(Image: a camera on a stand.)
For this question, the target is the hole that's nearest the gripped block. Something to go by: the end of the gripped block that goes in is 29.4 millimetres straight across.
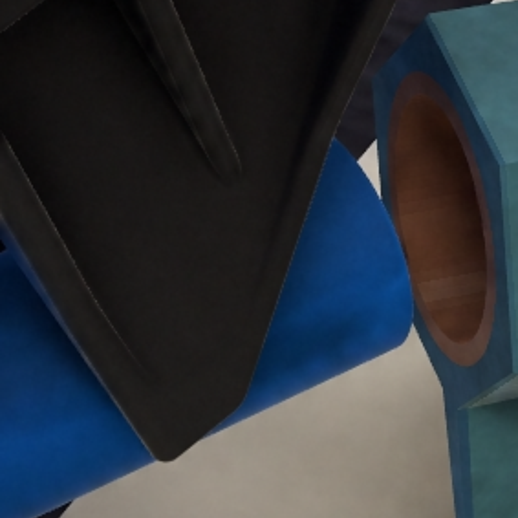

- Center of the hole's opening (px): (439, 219)
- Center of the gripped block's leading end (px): (350, 235)
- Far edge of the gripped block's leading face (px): (308, 245)
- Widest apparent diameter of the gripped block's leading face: 243 px
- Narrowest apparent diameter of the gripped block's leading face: 87 px
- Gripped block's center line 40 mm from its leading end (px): (54, 367)
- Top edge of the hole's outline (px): (416, 94)
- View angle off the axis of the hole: 72 deg
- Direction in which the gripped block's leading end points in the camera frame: [0.82, -0.39, 0.42]
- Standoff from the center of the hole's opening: 11.6 mm
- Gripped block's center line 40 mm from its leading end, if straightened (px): (25, 295)
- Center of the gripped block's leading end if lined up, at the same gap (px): (350, 235)
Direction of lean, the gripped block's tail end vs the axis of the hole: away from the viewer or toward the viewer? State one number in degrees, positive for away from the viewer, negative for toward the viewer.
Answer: -5
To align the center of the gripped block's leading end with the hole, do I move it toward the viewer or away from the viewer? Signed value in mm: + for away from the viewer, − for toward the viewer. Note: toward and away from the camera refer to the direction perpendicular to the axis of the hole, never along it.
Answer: 0.0
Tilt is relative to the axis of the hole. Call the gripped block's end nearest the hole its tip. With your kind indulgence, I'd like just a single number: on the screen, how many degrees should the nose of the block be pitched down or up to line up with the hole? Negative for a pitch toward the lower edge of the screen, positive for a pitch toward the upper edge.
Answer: -13°
